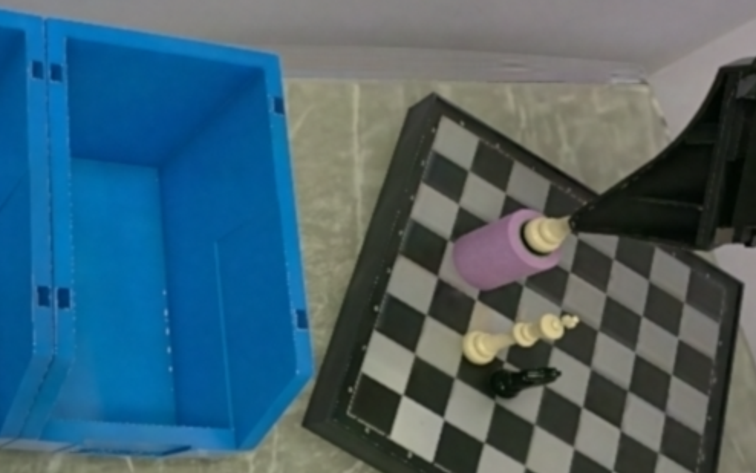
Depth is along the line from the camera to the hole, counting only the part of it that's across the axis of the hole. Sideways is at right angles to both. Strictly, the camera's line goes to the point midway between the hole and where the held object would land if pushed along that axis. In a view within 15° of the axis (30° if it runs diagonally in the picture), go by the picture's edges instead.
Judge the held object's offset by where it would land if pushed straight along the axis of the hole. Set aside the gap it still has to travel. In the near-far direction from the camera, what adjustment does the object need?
Move it nearer the camera.
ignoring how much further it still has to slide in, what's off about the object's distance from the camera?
it's too far
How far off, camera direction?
2 mm too far from the camera.
